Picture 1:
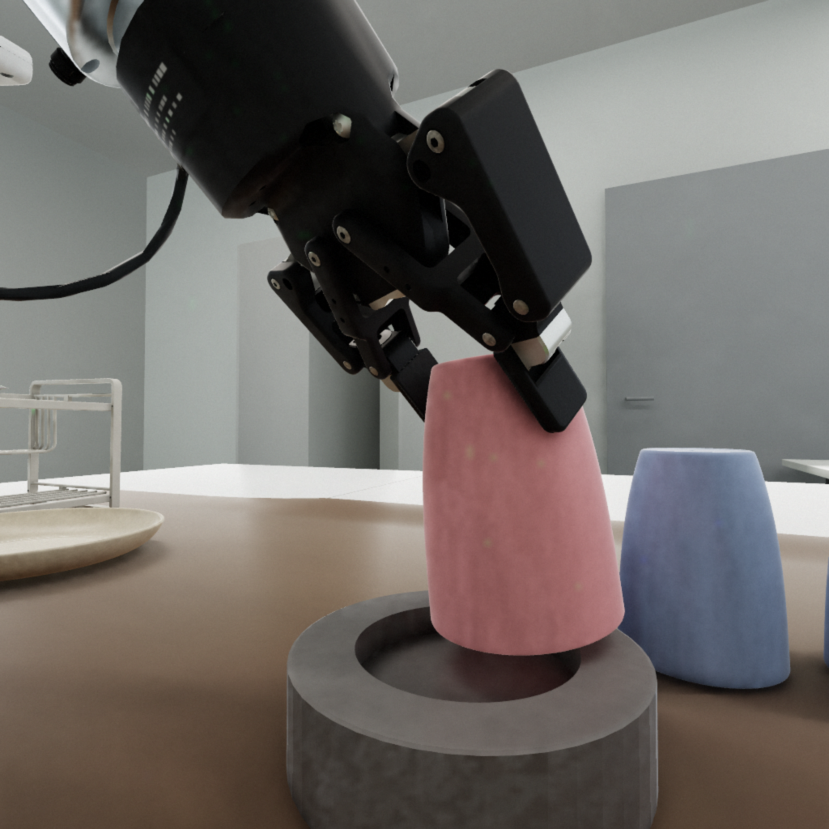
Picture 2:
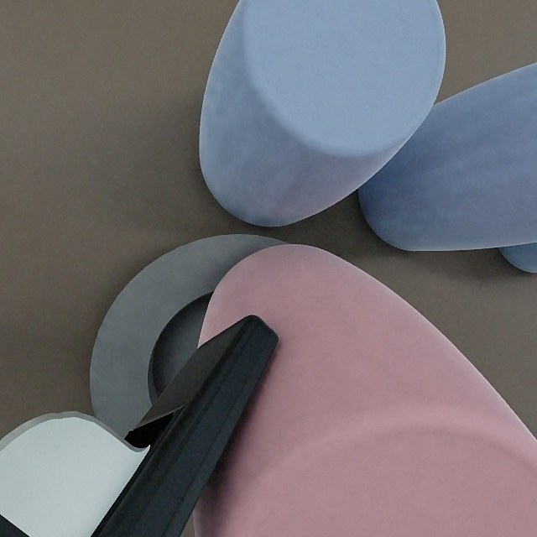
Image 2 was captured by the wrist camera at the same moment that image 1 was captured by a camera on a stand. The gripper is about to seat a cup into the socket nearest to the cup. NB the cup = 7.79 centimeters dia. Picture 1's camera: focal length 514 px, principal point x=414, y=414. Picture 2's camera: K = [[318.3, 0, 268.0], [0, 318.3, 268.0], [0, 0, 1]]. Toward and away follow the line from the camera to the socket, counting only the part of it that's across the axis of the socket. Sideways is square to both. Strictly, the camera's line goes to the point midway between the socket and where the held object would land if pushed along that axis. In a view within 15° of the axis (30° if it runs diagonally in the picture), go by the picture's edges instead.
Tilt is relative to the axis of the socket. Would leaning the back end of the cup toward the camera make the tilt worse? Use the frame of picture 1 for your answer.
Yes
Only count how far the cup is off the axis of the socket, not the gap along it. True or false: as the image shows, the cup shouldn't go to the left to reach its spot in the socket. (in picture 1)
False
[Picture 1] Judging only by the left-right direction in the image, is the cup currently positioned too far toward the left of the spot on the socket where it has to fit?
No
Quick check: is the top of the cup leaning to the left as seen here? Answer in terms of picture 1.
Yes.
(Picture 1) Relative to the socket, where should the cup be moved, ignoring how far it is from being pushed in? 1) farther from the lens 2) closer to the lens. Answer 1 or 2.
2
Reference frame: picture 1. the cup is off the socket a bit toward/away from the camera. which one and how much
away, 21.8 mm
